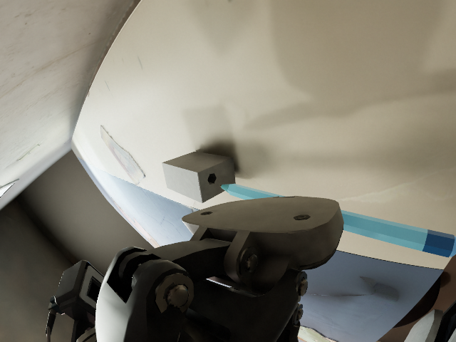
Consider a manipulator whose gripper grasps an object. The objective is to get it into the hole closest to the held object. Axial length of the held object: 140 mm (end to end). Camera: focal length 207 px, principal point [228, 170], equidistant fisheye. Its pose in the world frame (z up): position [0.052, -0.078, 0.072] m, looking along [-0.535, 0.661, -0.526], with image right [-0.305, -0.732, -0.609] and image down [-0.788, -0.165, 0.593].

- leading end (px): [220, 185]
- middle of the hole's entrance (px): [212, 178]
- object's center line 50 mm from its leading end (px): [273, 201]
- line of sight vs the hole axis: 45 deg
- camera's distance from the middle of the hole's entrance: 15.6 cm
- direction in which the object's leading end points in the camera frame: [-0.59, -0.11, 0.80]
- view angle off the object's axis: 36 deg
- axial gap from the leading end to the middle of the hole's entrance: 11 mm
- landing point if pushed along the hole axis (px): [209, 182]
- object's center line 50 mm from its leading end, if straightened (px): [282, 203]
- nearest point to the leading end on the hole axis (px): [222, 181]
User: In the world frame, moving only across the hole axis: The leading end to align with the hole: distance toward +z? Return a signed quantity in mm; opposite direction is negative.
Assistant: -4
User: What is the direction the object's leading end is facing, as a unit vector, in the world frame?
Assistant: [-0.16, 0.98, -0.13]
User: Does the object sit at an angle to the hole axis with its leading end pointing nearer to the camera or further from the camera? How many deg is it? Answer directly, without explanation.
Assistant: further, 12 deg
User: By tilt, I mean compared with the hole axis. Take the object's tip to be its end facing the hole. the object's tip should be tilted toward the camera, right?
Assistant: yes
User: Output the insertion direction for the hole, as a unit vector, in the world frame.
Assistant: [0.00, 1.00, 0.00]
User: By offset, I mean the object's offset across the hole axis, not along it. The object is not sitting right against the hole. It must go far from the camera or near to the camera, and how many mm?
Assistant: Far from the camera, by 2 mm.
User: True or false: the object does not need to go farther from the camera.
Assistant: False
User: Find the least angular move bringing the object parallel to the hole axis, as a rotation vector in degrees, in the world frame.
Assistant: [7, 0, -9]
